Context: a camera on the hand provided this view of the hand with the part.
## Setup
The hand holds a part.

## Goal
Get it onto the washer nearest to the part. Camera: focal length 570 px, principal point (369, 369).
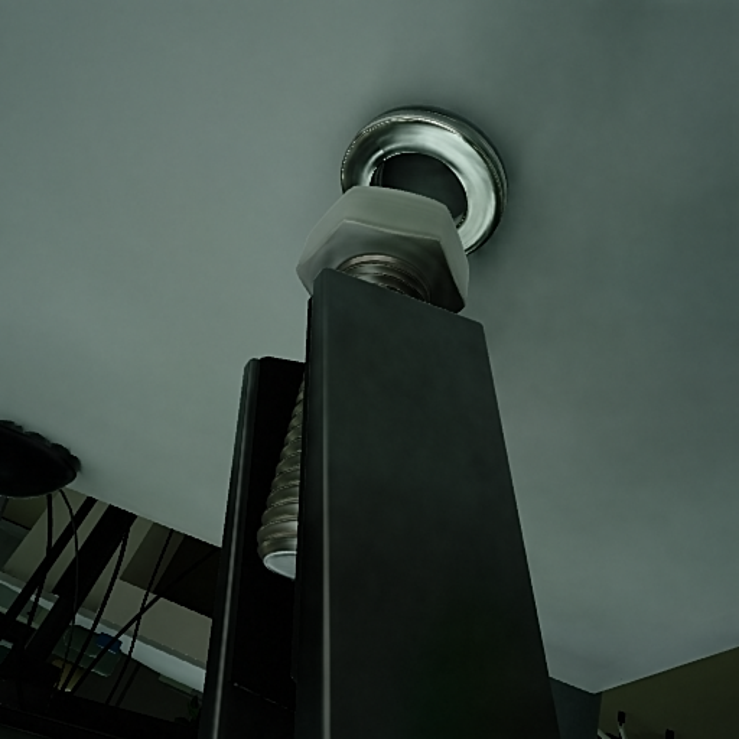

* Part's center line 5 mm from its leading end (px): (385, 266)
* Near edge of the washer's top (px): (452, 128)
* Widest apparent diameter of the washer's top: 169 px
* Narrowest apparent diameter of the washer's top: 138 px
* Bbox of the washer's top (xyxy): [338, 116, 502, 263]
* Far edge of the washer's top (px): (389, 252)
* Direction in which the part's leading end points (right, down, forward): [0.17, -0.79, 0.58]
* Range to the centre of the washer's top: 12.9 cm
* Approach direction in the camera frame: [0.34, -0.76, 0.56]
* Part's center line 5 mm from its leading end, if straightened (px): (381, 265)
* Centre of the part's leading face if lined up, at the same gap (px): (394, 243)
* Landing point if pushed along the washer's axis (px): (412, 204)

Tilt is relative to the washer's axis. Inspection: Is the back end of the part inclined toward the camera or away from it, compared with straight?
The back end is inclined 3° toward the camera.

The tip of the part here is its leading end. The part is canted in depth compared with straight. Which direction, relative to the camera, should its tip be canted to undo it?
Toward the camera

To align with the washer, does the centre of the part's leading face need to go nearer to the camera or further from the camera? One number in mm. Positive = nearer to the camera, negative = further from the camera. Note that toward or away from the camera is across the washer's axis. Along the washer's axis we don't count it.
2.0

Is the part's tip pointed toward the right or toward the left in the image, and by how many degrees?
Toward the left, 10°

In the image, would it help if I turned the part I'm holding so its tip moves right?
Yes
